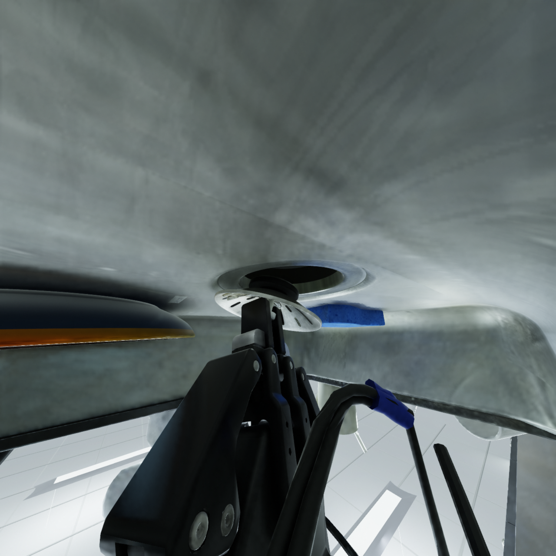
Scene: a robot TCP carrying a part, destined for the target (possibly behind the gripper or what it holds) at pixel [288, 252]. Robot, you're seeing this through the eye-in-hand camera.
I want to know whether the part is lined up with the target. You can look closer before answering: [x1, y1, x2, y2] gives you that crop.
[140, 160, 380, 400]
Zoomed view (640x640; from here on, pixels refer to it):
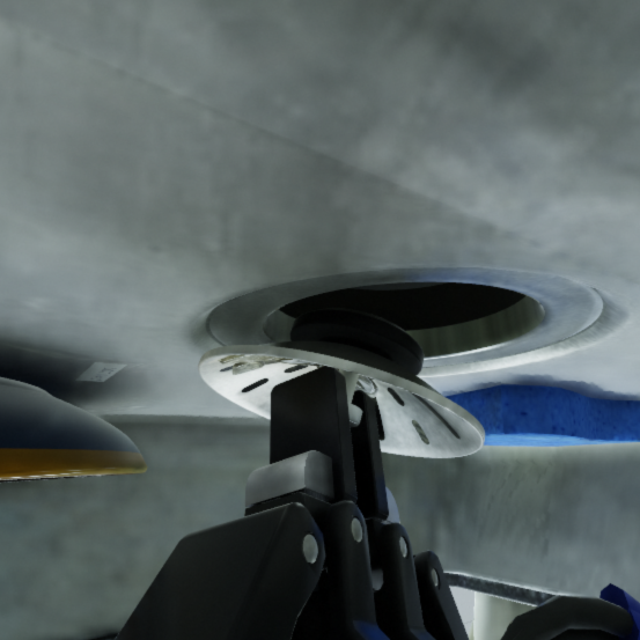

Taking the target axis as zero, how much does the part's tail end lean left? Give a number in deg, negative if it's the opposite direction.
15

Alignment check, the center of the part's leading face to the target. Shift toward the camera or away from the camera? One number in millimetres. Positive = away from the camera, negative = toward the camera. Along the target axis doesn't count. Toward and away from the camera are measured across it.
1.2

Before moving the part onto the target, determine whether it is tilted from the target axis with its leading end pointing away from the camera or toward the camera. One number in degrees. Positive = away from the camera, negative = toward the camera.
10

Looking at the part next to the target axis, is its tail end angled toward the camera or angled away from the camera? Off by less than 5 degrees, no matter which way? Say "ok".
Toward
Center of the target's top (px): (396, 246)
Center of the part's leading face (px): (360, 334)
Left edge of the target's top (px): (272, 252)
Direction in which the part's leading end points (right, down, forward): [0.24, -0.87, 0.43]
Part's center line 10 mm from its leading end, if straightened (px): (361, 366)
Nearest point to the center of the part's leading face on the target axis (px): (401, 334)
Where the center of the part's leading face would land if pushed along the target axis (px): (357, 246)
